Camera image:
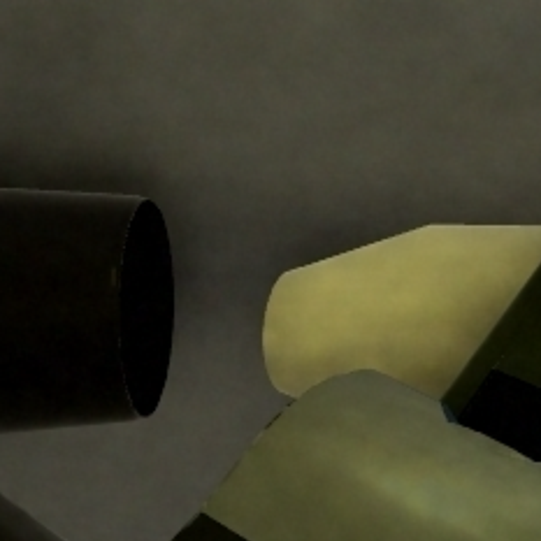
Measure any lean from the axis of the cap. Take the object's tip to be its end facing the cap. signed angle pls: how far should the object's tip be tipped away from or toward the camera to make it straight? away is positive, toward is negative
-16°

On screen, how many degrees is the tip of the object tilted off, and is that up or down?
3°, up

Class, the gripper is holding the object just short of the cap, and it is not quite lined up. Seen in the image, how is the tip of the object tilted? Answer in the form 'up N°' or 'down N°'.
up 3°

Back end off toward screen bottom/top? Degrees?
Toward screen bottom, 3°

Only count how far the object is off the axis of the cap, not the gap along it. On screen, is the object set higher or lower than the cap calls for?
lower

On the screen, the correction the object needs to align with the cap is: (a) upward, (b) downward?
(a) upward
